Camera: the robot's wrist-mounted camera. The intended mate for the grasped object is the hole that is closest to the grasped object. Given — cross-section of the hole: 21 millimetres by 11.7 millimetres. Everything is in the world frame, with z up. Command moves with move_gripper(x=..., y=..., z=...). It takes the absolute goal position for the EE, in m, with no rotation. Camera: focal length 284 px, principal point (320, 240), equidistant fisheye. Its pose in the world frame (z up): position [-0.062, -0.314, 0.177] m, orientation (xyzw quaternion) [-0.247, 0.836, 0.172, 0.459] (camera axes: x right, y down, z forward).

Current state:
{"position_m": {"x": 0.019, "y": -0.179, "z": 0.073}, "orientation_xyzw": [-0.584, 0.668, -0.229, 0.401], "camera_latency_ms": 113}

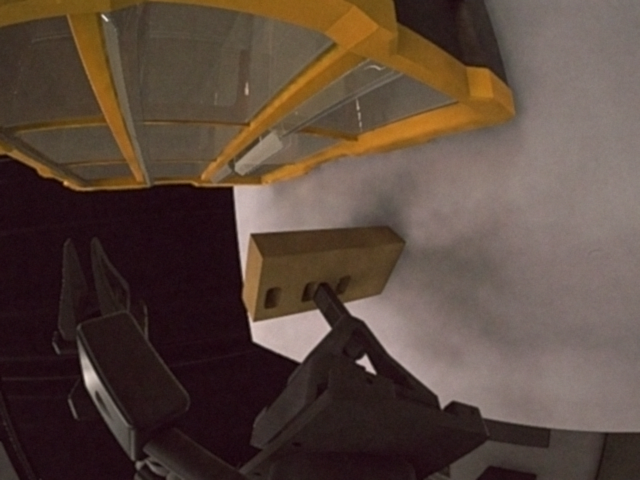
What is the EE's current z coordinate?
0.073 m
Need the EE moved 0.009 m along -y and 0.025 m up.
move_gripper(x=0.019, y=-0.188, z=0.098)
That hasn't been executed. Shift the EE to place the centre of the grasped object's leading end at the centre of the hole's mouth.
move_gripper(x=0.019, y=-0.179, z=0.081)
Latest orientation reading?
[-0.584, 0.668, -0.229, 0.401]
